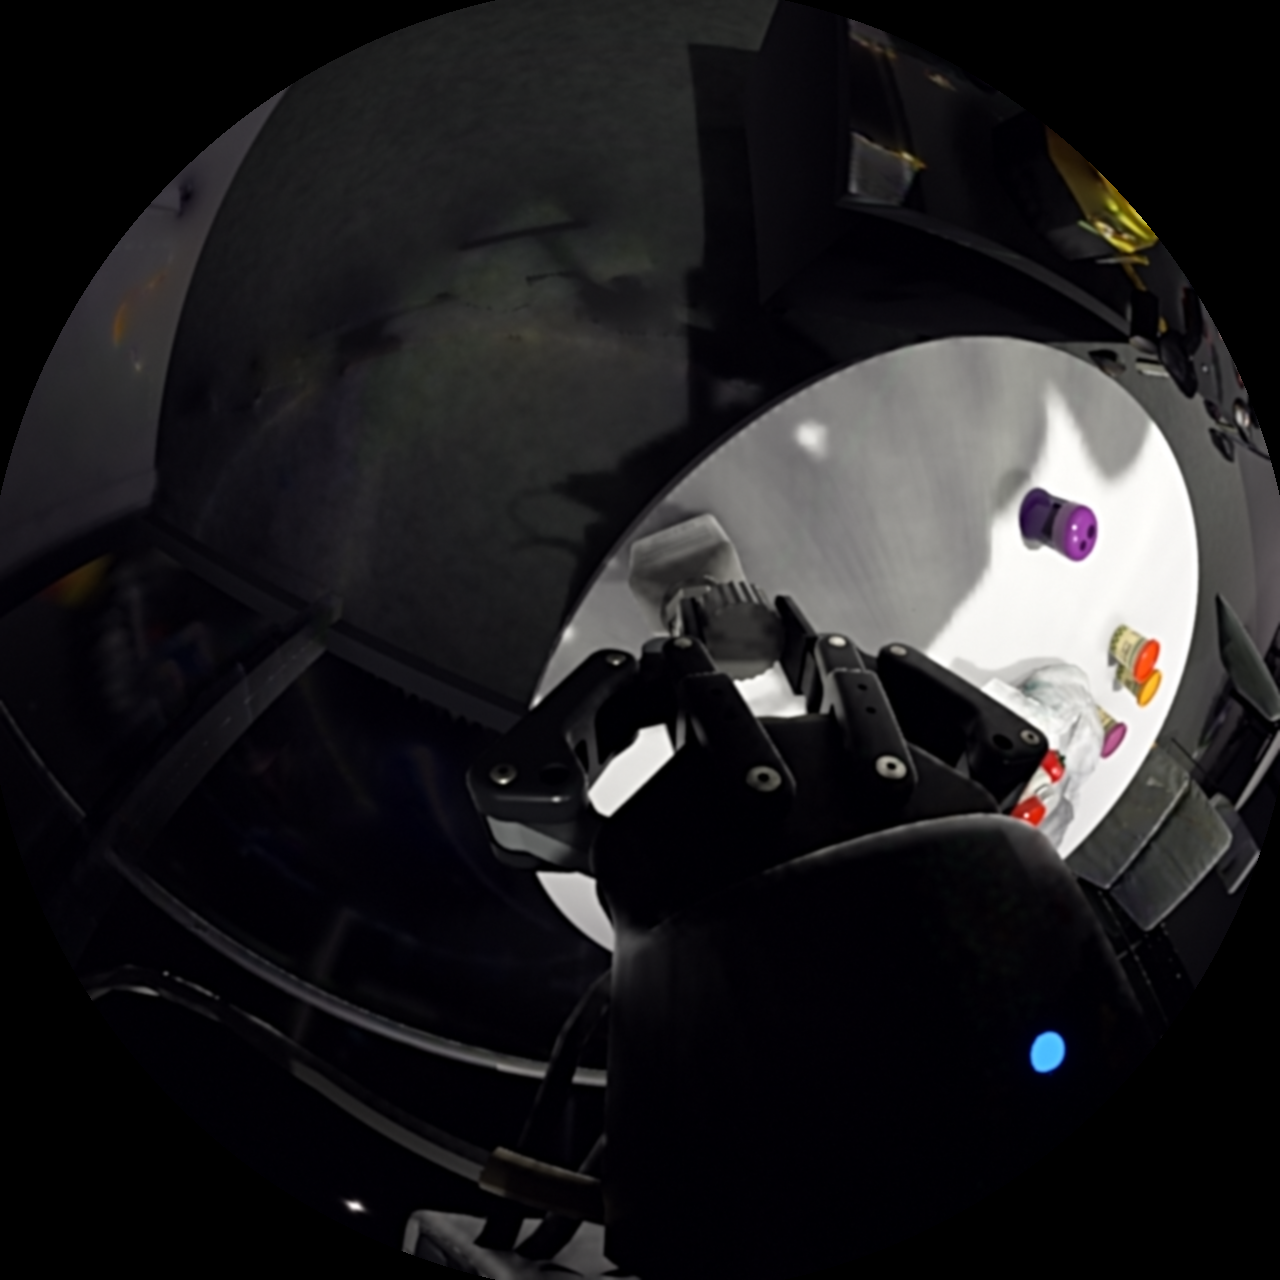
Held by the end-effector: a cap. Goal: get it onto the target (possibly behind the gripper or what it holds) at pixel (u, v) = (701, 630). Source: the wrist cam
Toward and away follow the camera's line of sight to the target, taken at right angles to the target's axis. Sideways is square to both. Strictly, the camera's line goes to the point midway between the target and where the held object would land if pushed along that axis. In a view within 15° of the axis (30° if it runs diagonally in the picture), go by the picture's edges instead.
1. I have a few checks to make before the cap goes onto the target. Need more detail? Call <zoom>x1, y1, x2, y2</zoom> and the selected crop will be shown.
<zoom>640, 520, 870, 750</zoom>
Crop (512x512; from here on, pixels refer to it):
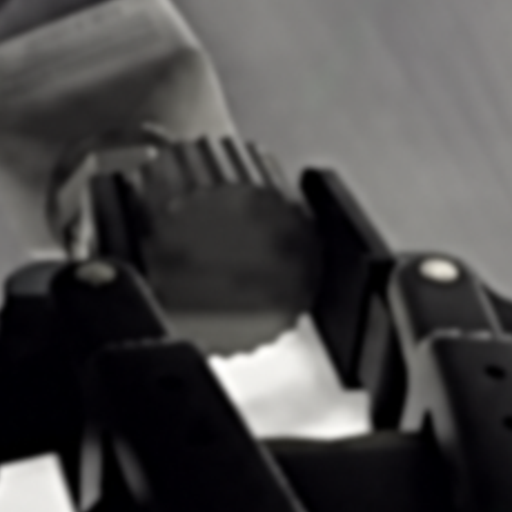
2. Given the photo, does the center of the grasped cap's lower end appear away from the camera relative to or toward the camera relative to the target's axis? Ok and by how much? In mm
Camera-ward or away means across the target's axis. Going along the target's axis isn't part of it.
Toward, 4 mm
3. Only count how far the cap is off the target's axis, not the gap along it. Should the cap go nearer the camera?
No
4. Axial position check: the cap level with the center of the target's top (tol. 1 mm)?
No
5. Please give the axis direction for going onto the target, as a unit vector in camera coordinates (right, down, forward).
[0.01, -0.46, 0.89]
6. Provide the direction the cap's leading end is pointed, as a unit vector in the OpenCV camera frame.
[0.01, -0.47, 0.88]
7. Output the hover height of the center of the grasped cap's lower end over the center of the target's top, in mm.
9 mm
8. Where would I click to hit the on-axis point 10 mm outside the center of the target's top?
(142, 272)
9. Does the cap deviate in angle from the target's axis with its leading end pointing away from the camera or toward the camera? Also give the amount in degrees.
Toward, 0.5°
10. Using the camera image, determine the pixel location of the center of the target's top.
(135, 246)
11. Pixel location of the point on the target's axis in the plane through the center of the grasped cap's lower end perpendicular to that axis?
(141, 269)
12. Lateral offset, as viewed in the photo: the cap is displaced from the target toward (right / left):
Right
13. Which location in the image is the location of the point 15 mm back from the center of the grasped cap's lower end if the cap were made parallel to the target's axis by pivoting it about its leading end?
(224, 264)
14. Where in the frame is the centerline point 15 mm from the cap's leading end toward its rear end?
(223, 265)
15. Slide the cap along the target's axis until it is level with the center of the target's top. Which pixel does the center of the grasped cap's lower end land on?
(198, 202)
